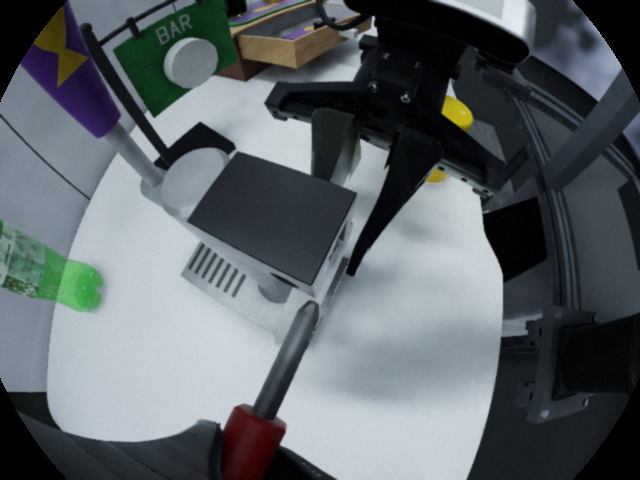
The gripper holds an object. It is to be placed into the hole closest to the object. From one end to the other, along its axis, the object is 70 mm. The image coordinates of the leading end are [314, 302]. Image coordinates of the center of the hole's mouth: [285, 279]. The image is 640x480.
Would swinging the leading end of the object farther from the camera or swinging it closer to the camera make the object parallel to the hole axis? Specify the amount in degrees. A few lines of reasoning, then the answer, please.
Leading end at [314, 302]
50 mm back along its center line: [240, 461]
If it were straight, that would be at [239, 444]
The difference has a component of 17.9 px closer to the camera
At about 1.84 px/mm, that's 17.9 / 1.84 = 9.7 mm
Its back end leans asin(9.7 / 50) = 11° that way, so its leading end points farther from the camera
=> Closer, 11°
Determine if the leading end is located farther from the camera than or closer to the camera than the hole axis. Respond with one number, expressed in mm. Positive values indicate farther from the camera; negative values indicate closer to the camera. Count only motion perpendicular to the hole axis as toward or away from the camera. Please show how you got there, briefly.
Leading end at [314, 302], hole at [285, 279]
Gap along the axis ≈ 1.7 mm
Pushed straight in, it lands at [316, 296]
Its miss has a component of 1.1 px farther from the camera
Scale that way ≈ 0.39 px/mm
Offset = 1.1 / 0.39 = 2.8 mm
=> 2.8
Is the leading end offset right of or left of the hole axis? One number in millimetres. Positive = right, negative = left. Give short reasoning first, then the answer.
Leading end at [314, 302], hole at [285, 279]
Gap along the axis ≈ 1.7 mm
Pushed straight in, it lands at [316, 296]
Its miss has a component of 36.1 px right
Scale that way ≈ 3.68 px/mm
Offset = 36.1 / 3.68 = 9.8 mm
=> 9.8
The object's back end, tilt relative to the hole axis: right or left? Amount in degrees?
Right, 2°
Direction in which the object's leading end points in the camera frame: [0.37, -0.78, 0.50]
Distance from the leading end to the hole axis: 10.2 mm
